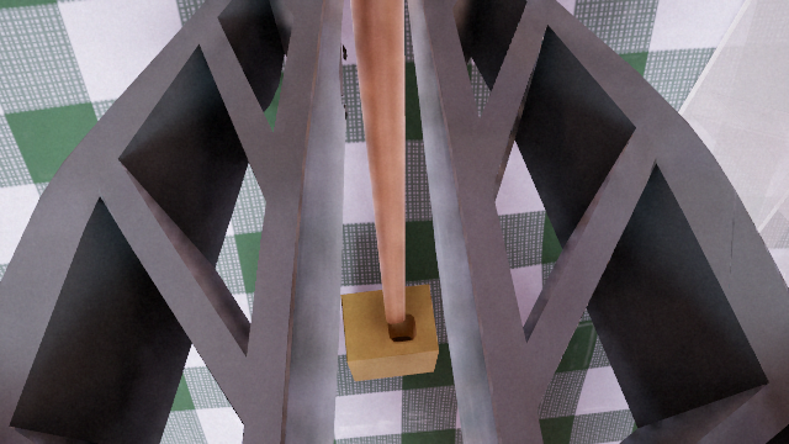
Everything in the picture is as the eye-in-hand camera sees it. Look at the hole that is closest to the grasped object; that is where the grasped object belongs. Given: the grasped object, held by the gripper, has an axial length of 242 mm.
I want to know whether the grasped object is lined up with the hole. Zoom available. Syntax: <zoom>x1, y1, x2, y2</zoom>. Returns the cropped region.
<zoom>340, 250, 470, 380</zoom>
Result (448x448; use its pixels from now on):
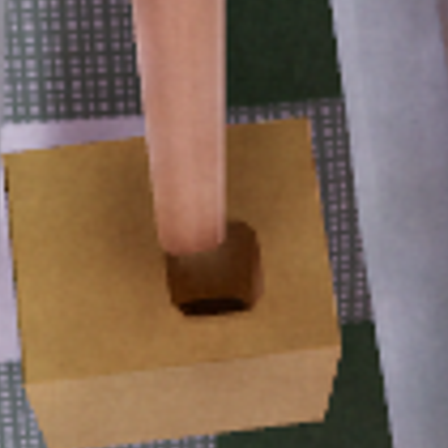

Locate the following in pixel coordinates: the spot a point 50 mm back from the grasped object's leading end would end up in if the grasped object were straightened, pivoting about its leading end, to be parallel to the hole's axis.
(183, 49)

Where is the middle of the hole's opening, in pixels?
(214, 267)

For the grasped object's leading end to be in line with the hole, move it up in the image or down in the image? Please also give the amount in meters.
Down, 0.0035 m

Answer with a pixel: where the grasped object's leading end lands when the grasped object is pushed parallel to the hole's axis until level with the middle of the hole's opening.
(190, 231)

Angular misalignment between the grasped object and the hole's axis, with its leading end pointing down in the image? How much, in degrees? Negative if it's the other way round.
0

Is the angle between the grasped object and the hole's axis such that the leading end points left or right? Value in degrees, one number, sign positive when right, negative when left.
0

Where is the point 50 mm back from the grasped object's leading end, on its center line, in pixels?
(179, 49)

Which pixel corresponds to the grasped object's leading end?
(189, 223)
